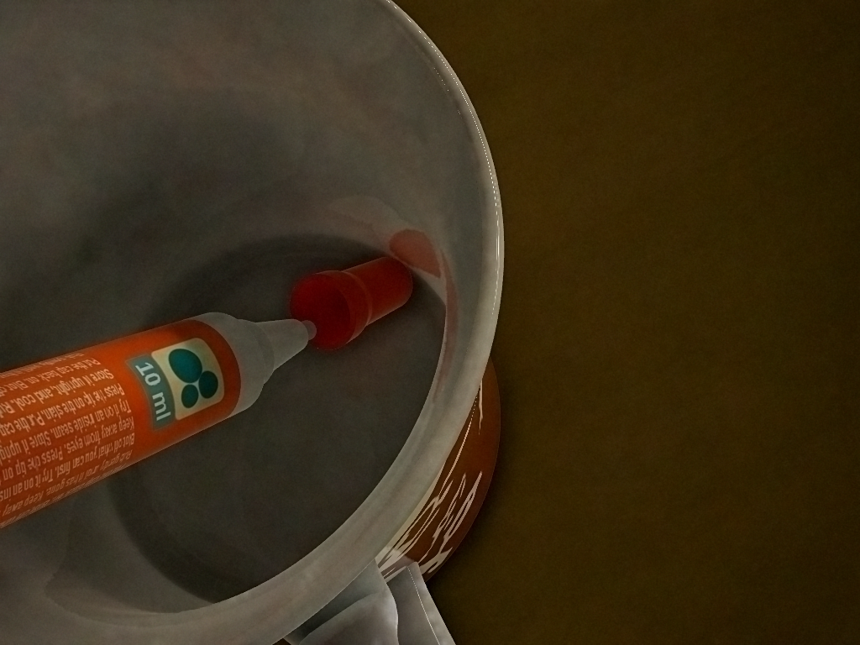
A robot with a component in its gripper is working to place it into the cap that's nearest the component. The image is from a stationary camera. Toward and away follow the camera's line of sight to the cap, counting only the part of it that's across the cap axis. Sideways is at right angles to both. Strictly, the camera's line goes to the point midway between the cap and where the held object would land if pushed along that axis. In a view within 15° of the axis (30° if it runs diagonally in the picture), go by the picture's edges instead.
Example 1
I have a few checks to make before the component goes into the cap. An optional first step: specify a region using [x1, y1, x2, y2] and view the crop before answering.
[210, 230, 390, 410]
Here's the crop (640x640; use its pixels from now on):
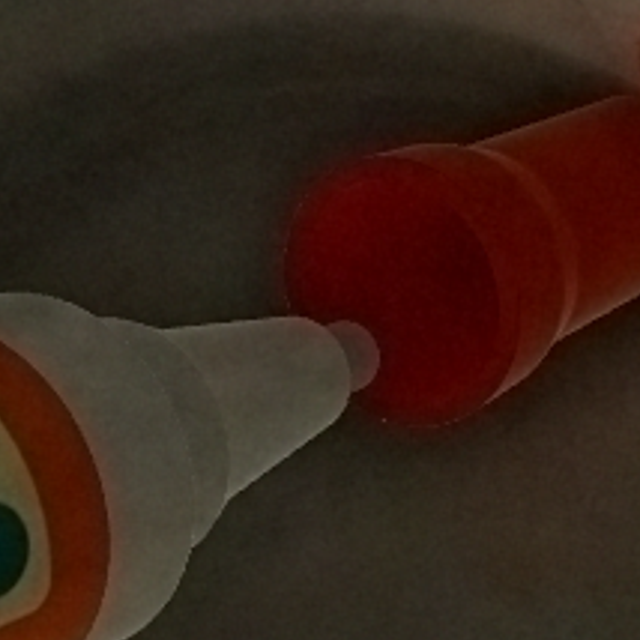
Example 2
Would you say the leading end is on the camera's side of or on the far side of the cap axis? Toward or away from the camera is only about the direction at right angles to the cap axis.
far side
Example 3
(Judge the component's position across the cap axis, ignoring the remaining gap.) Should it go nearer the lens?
Yes
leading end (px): (358, 351)
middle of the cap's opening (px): (399, 293)
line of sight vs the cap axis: 38 degrees
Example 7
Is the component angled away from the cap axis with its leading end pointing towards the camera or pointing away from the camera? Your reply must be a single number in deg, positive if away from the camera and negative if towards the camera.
+2
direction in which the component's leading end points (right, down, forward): [0.42, -0.21, 0.88]
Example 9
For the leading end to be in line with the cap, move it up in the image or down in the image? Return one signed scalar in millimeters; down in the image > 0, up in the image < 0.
-2
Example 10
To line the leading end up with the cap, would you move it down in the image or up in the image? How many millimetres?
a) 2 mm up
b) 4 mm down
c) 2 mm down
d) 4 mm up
a
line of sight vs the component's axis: 37 degrees
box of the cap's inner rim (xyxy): [303, 179, 498, 405]
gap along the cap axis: 4 mm
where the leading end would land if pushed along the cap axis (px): (404, 329)
